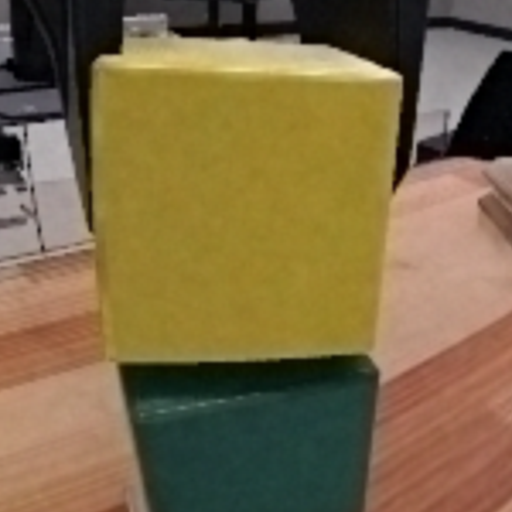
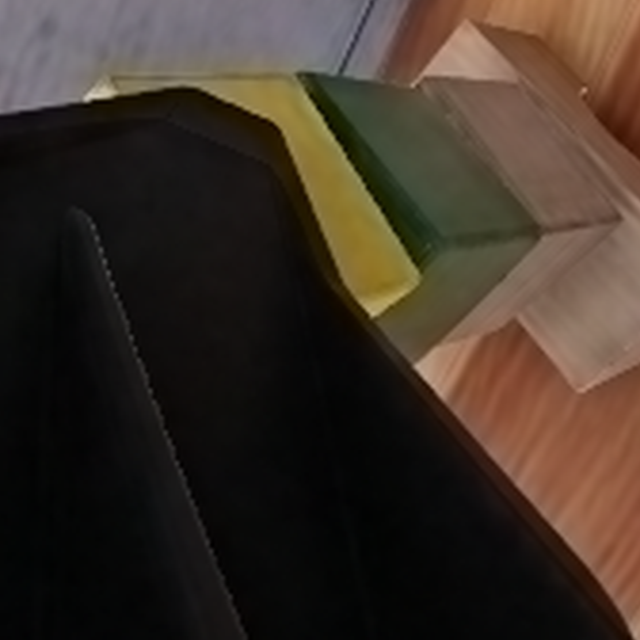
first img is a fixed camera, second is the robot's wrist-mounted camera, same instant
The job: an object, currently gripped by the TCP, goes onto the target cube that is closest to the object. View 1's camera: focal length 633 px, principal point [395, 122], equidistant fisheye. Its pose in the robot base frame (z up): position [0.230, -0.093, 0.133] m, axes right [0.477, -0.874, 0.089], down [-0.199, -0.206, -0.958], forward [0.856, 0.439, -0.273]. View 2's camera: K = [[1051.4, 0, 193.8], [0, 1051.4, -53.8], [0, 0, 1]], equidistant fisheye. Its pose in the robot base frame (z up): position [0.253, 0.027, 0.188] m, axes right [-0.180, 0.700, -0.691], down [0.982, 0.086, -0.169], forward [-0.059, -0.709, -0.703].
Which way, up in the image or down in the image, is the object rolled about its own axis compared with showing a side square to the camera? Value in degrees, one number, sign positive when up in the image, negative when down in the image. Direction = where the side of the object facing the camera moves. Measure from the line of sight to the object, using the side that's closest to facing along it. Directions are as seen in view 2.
23
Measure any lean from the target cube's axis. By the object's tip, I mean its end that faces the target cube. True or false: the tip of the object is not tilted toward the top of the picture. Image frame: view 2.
False
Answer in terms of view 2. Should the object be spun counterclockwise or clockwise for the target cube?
Counterclockwise
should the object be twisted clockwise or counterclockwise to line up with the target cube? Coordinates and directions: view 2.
counterclockwise
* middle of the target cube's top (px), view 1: [227, 321]
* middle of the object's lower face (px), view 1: [229, 299]
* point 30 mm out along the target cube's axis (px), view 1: [225, 78]
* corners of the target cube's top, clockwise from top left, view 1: [102, 274], [295, 251], [387, 370], [129, 420]
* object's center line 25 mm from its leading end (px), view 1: [235, 93]
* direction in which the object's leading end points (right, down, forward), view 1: [-0.10, 0.98, 0.19]
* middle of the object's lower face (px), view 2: [278, 239]
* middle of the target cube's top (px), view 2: [293, 233]
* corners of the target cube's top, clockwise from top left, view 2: [295, 63], [442, 246], [290, 400], [172, 219]
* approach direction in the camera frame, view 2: [0.69, 0.17, 0.70]
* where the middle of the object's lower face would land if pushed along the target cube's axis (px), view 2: [293, 238]
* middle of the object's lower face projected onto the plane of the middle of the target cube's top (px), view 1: [230, 318]
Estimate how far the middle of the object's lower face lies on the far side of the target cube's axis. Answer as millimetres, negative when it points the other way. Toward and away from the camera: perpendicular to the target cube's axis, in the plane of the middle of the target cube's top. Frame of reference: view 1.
1
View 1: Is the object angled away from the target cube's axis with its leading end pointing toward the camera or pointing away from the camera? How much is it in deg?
toward, 5°
